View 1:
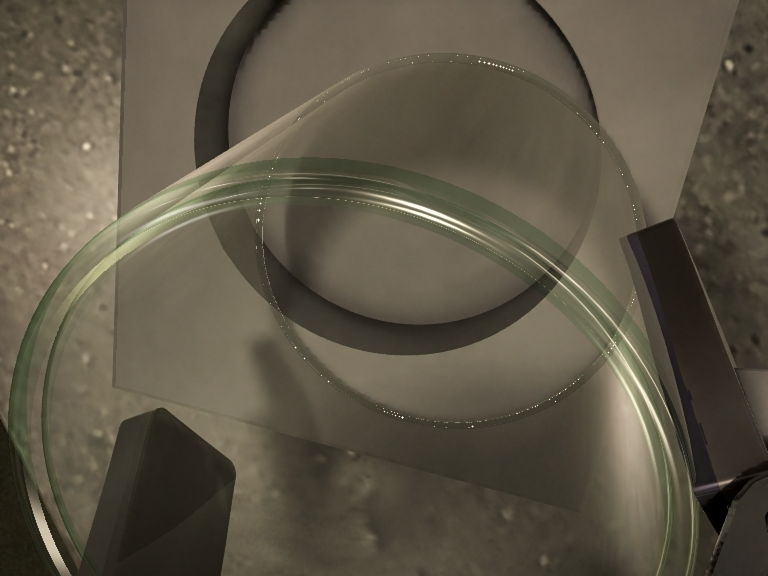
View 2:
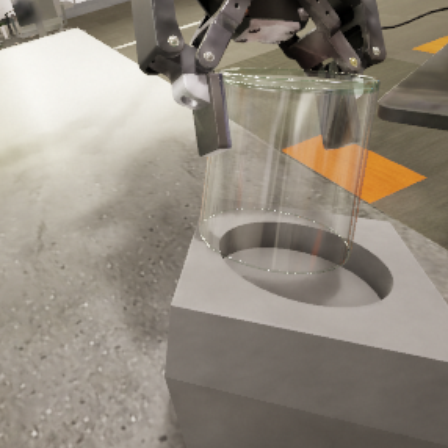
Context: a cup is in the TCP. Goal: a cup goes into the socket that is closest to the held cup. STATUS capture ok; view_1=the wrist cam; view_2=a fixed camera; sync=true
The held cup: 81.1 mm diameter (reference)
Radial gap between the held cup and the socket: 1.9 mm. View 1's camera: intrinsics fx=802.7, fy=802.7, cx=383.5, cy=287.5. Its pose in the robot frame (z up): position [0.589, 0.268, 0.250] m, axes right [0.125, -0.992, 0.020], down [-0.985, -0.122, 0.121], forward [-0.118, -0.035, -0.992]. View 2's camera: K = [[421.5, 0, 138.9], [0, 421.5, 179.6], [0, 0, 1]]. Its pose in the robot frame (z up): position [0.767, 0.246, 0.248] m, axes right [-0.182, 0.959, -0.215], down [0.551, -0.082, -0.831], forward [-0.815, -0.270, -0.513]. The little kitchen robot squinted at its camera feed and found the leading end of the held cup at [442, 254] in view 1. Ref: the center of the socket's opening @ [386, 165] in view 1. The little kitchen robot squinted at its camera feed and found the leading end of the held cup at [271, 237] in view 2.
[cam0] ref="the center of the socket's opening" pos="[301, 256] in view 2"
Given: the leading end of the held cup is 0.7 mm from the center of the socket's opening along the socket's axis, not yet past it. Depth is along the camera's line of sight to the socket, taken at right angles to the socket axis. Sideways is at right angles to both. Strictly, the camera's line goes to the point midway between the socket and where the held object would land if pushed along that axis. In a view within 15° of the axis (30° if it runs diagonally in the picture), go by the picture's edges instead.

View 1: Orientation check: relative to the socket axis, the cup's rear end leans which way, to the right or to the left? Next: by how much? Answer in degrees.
right, 1 degree
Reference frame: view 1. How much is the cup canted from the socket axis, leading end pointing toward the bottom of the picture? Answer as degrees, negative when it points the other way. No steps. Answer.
-1
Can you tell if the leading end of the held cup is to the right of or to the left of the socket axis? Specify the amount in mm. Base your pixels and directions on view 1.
right, 12.1 mm
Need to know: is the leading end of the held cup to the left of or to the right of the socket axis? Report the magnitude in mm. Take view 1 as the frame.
right, 12.1 mm
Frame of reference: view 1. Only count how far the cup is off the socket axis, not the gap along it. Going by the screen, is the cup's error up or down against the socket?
The error is down on the screen.
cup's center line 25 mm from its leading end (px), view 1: [422, 298]
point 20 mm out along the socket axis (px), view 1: [361, 187]
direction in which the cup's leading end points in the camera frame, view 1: [0.21, -0.35, 0.91]
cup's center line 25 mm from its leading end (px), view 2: [277, 196]
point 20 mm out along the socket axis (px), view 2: [308, 222]
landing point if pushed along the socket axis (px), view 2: [271, 238]
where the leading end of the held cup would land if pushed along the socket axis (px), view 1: [442, 253]
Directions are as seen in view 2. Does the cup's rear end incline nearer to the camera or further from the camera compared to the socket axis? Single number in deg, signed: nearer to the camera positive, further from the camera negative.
0
